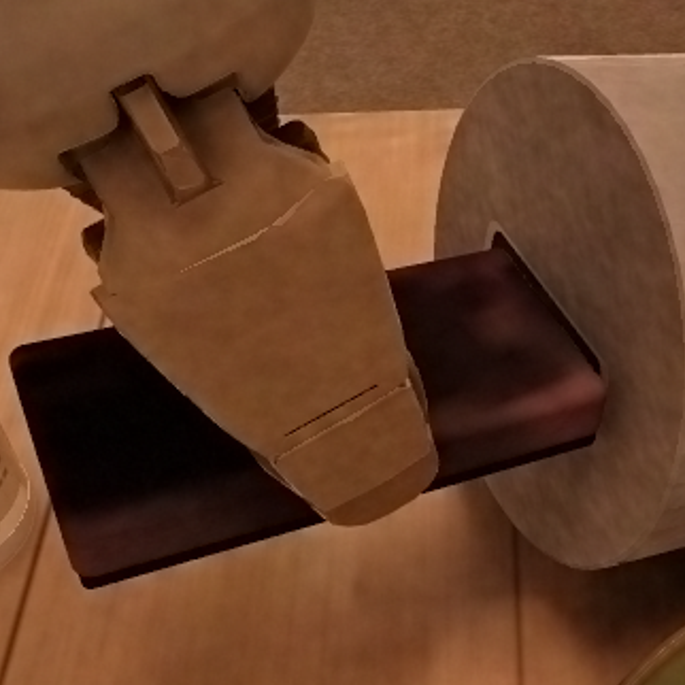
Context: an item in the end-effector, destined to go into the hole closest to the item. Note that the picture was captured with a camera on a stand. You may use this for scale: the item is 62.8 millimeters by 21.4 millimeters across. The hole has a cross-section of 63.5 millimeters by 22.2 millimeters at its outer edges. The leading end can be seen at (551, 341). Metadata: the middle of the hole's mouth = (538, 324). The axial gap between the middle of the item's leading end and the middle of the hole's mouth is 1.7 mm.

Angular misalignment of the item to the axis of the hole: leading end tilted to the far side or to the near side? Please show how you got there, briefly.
Leading end at (551, 341)
50 mm back along its center line: (374, 384)
If it were straight, that would be at (375, 368)
The difference has a component of 5.1 px to the far side
At about 1.41 px/mm, that's 5.1 / 1.41 = 3.6 mm
Its tail end leans asin(3.6 / 50) = 4° that way, so its leading end points to the near side
Answer: near side
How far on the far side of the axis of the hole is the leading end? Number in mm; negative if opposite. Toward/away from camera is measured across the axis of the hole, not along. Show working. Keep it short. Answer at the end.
Leading end at (551, 341), hole at (538, 324)
Gap along the axis ≈ 1.7 mm
Pushed straight in, it lands at (557, 340)
Its miss has a component of 16.6 px to the near side
Scale that way ≈ 1.78 px/mm
Offset = 16.6 / 1.78 = 9.3 mm
Answer: -9.3
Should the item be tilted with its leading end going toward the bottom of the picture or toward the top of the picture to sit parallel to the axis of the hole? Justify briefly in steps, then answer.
Leading end at (551, 341)
50 mm back along its center line: (374, 384)
If it were straight, that would be at (375, 368)
The difference has a component of 16.2 px toward the bottom of the picture
At about 4.07 px/mm, that's 16.2 / 4.07 = 4.0 mm
Its tail end leans asin(4.0 / 50) = 5° that way, so its leading end points toward the top of the picture
Answer: down
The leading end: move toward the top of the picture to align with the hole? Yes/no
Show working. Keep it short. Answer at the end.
Leading end at (551, 341), hole at (538, 324)
Gap along the axis ≈ 1.7 mm
Pushed straight in, it lands at (557, 340)
Its miss has a component of 18.3 px toward the bottom of the picture
Scale that way ≈ 3.73 px/mm
Offset = 18.3 / 3.73 = 4.9 mm
Answer: yes
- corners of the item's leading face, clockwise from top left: (505, 244), (612, 387), (600, 444), (499, 301)
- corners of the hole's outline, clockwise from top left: (495, 225), (603, 366), (583, 431), (482, 289)
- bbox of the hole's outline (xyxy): [482, 225, 603, 431]
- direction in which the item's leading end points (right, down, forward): [0.88, -0.26, 0.40]
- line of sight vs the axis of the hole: 62°
